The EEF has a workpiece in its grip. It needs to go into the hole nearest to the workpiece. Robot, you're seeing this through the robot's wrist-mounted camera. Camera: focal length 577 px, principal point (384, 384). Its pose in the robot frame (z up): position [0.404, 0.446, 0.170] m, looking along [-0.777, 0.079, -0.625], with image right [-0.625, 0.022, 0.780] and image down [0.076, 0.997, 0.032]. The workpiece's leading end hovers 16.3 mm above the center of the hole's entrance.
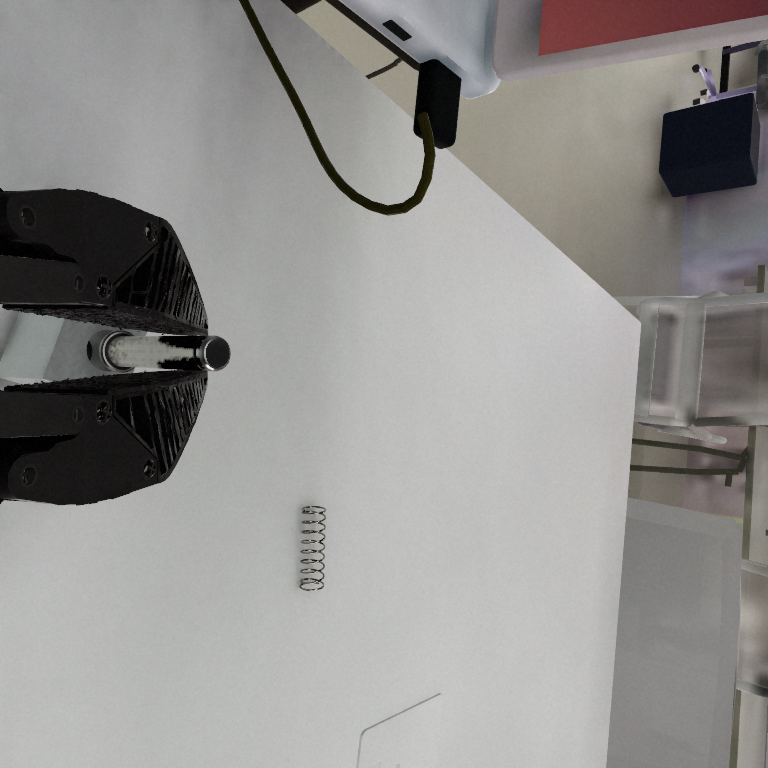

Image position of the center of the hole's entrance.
(107, 350)
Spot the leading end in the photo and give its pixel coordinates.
(119, 351)
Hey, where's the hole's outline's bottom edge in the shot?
(108, 371)
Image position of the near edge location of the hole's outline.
(86, 350)
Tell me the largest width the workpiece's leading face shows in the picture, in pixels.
42 px
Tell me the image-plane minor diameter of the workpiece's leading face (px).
41 px
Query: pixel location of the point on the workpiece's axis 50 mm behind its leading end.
(202, 353)
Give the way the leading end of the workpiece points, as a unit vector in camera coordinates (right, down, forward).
[-0.79, -0.05, 0.62]
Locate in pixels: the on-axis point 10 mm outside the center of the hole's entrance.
(121, 350)
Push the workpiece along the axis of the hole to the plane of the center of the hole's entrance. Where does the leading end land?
(98, 351)
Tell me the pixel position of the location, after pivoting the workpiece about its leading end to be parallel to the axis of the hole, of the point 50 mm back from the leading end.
(201, 351)
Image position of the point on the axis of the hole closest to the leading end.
(129, 350)
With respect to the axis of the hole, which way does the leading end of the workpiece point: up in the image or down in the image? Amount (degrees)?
up, 1 deg
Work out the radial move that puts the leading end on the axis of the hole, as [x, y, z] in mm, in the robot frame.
[-3.7, -0.3, 0.0]
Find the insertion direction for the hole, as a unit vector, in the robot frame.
[0.00, 0.00, -1.00]
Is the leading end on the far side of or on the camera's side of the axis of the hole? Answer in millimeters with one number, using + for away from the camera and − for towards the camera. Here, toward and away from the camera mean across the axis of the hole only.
-3.7
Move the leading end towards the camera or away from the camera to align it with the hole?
away
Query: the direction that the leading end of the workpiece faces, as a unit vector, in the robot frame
[0.01, -0.01, -1.00]
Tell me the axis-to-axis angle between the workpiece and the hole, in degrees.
1 deg
